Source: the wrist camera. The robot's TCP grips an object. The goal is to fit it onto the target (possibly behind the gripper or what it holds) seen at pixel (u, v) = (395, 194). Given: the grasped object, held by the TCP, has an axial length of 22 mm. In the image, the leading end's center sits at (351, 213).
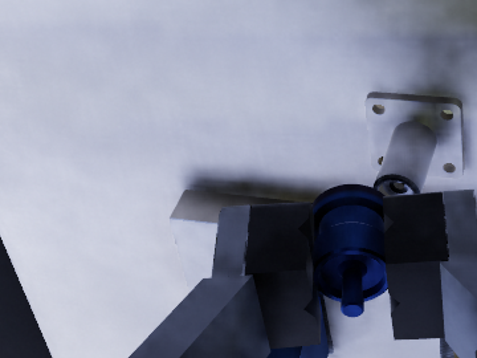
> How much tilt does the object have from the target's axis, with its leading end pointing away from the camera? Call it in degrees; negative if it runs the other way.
+4
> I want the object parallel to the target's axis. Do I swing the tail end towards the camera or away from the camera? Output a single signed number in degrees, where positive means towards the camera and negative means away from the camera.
-4
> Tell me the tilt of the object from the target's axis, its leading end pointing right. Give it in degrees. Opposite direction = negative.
-14
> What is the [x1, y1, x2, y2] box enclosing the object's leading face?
[309, 181, 394, 242]
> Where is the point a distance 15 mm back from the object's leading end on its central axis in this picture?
(352, 278)
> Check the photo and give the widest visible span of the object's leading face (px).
84 px
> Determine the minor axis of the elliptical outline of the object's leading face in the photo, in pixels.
60 px
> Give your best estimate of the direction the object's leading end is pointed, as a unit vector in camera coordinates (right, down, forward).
[0.01, -0.68, 0.73]
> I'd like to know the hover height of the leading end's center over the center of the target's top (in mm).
6.4 mm
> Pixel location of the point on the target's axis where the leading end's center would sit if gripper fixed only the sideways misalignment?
(387, 220)
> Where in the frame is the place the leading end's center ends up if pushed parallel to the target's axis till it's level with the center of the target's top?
(361, 188)
